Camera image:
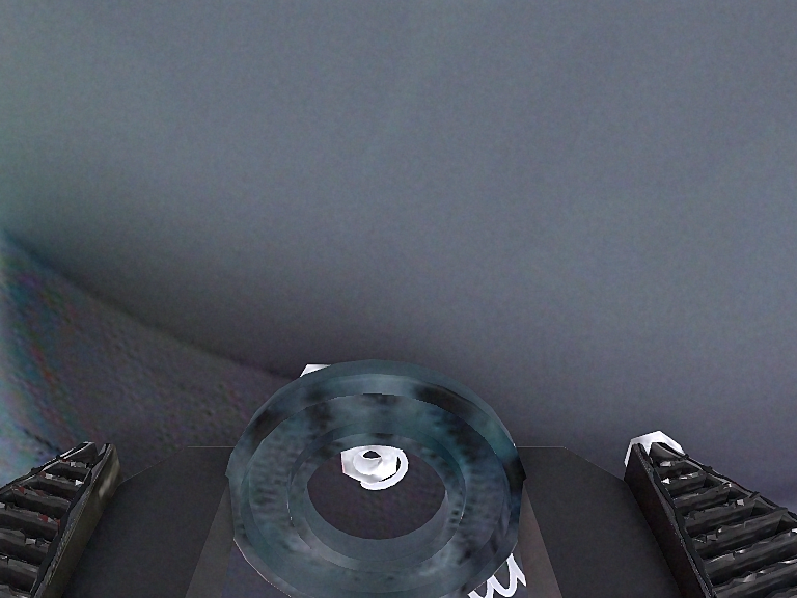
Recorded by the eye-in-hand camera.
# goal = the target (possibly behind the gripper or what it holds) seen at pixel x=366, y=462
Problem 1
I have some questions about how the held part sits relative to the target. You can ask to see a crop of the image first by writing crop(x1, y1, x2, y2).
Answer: crop(100, 118, 580, 598)
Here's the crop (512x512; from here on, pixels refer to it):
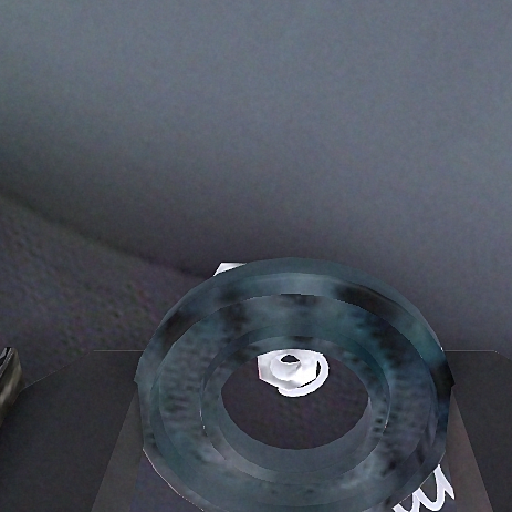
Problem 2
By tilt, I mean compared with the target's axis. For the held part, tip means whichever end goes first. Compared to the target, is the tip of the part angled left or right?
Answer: Left.
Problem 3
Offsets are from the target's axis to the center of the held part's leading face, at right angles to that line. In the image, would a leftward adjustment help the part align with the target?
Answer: Yes
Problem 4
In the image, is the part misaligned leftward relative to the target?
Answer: No
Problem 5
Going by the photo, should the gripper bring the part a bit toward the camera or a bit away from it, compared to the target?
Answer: A bit toward the camera, 2 mm.
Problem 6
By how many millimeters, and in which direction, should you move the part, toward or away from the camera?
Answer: 2 mm toward the camera
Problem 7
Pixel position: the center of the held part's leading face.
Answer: (295,391)
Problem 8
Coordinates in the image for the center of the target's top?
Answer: (284,367)
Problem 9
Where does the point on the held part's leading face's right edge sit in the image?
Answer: (445,409)
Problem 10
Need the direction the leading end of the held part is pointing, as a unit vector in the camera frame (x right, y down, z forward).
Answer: [0.00, -0.39, 0.92]
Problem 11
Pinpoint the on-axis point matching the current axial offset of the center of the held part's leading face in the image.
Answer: (282,380)
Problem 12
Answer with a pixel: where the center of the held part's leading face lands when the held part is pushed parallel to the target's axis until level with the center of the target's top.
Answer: (297,378)
